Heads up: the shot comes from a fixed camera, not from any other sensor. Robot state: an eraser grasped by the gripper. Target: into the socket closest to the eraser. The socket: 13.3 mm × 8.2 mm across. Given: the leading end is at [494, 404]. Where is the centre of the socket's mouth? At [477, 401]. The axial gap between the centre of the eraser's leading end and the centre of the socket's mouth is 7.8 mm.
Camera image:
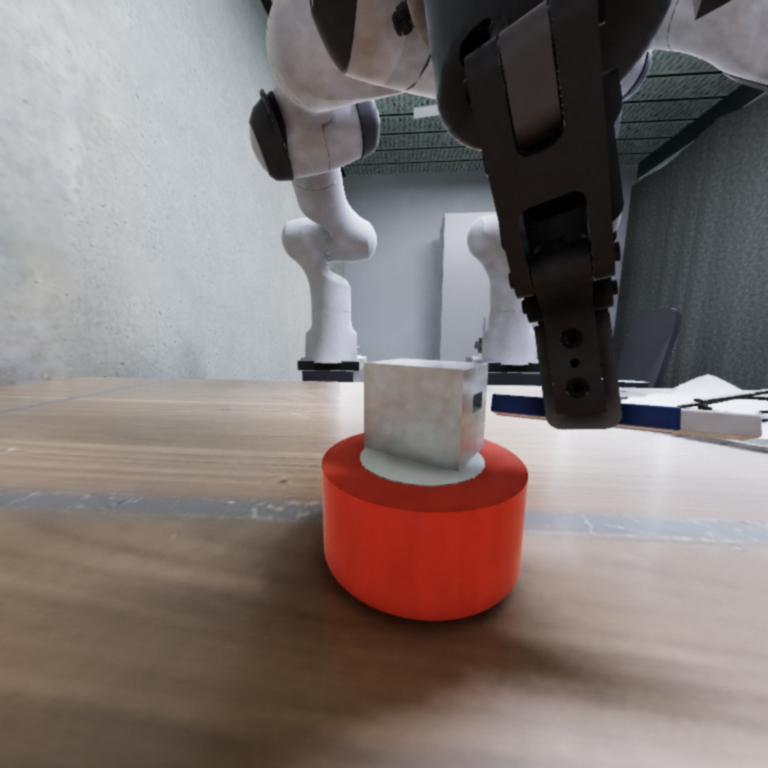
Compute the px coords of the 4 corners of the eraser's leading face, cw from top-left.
[492, 393], [498, 399], [496, 415], [490, 410]
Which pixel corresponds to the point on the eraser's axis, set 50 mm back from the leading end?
[644, 418]
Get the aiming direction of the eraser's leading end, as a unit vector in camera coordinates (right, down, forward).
[-0.83, -0.06, 0.55]
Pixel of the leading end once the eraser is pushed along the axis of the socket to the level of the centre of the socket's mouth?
[476, 402]
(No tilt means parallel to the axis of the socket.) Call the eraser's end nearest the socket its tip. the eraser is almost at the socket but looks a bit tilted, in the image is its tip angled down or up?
its tip is angled down.
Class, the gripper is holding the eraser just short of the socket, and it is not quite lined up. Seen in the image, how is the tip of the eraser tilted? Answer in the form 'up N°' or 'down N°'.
down 2.2°
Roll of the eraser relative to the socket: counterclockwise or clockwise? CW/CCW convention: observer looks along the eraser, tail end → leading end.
clockwise
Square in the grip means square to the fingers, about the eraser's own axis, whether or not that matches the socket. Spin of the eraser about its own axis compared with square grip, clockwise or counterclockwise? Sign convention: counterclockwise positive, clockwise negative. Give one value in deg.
-18.3
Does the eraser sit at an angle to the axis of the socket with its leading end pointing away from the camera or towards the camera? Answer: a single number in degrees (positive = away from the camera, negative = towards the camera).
0.0
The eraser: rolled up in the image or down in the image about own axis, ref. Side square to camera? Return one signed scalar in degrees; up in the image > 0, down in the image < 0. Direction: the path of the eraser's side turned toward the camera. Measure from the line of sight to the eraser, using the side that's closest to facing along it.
9.2
